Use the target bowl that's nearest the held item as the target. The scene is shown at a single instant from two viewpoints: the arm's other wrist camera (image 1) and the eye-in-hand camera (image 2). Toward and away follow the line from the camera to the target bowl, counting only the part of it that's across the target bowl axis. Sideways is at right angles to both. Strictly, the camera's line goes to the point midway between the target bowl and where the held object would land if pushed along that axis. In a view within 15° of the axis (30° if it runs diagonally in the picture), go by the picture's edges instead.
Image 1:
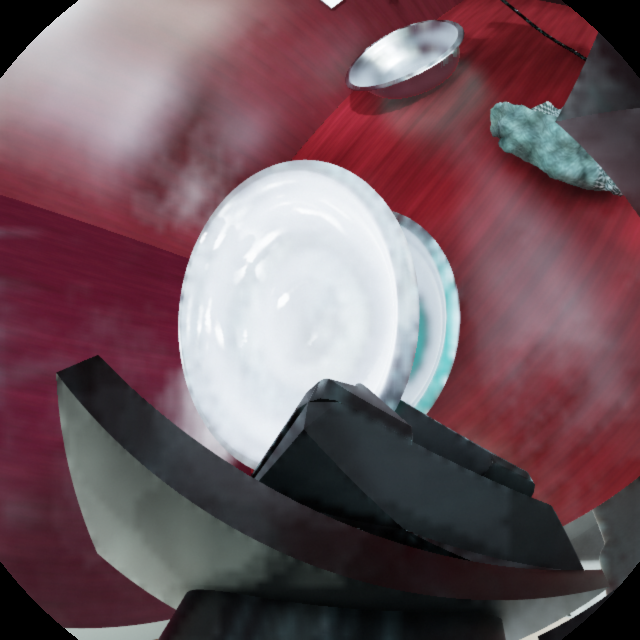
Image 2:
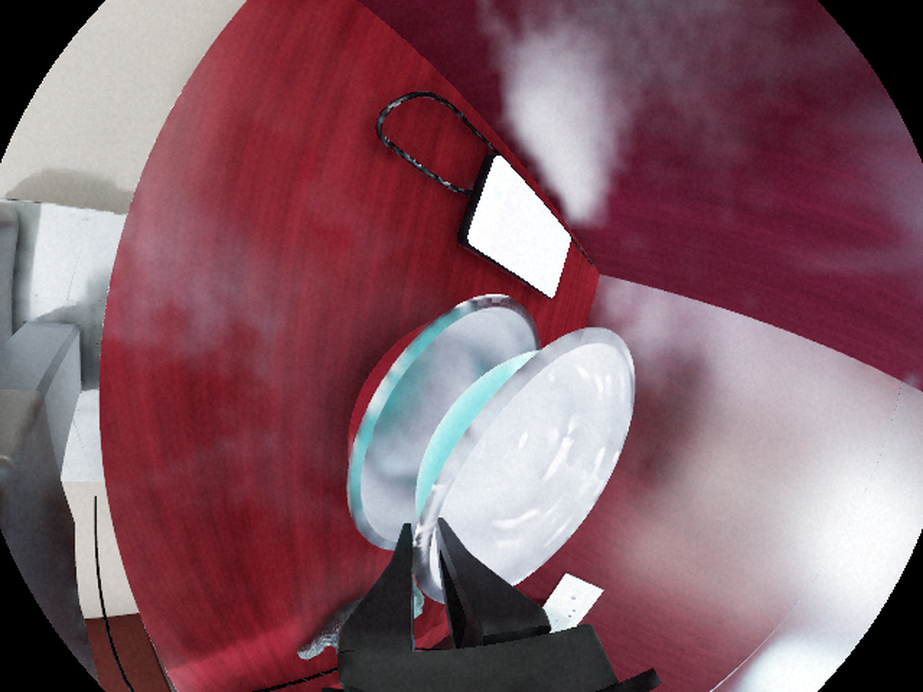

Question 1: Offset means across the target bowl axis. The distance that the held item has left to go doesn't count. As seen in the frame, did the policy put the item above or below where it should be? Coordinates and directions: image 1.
Below

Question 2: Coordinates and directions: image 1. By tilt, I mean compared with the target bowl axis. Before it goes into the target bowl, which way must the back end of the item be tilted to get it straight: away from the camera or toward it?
The back end must be tilted 10° away from the camera.

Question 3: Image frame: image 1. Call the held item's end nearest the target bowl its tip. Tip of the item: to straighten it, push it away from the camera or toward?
Toward

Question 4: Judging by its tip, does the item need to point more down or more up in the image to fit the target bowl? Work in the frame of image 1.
down

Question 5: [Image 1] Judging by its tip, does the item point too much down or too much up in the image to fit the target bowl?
up
